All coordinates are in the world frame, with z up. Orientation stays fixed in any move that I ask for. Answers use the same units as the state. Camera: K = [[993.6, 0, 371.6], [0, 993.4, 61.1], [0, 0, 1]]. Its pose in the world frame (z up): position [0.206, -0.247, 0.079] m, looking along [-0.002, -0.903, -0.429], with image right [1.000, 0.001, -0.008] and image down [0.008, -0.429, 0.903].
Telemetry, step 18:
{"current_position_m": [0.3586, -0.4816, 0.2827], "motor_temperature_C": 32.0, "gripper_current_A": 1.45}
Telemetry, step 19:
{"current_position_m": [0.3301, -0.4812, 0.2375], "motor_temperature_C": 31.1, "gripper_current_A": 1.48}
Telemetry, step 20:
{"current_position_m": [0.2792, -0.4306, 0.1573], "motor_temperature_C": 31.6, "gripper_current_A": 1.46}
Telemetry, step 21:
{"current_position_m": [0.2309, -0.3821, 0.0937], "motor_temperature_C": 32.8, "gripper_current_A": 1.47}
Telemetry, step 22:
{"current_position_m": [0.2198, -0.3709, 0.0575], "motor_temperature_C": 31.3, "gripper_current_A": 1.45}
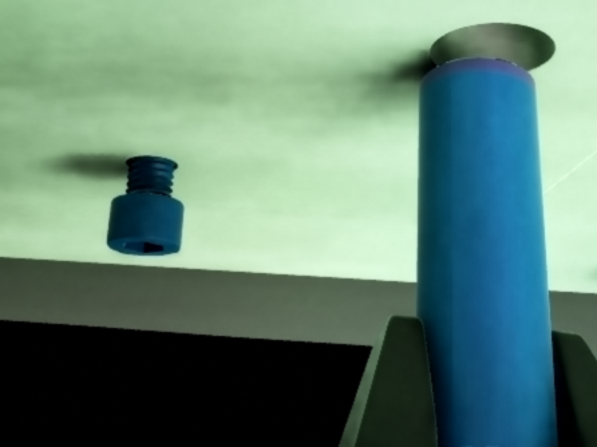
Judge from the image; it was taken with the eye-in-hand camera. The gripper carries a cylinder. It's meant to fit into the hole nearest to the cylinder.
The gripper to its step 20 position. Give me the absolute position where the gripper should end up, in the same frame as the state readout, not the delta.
[0.2792, -0.4306, 0.1573]
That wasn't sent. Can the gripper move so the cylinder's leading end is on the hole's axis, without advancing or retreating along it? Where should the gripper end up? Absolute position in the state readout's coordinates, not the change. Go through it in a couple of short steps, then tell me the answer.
Now at [0.2198, -0.3709, 0.0575]
Move by [0.0019, 0.0032, 0.0000]
x: 0.2198 + 0.0019 = 0.2217
y: -0.3709 + 0.0032 = -0.3677
z: 0.0575 + 0.0000 = 0.0575
=> [0.2217, -0.3677, 0.0575]
